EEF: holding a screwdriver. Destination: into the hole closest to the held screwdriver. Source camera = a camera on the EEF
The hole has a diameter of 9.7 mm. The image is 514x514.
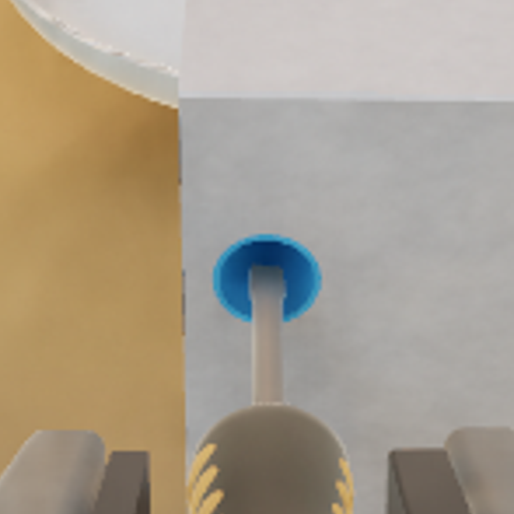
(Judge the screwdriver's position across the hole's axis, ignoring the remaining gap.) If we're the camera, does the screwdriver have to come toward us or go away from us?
away from us
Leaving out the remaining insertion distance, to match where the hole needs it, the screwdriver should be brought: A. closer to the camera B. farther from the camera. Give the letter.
B
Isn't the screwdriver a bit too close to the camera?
Yes
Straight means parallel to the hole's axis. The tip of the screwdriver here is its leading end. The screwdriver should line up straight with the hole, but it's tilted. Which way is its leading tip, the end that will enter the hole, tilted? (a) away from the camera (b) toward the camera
a
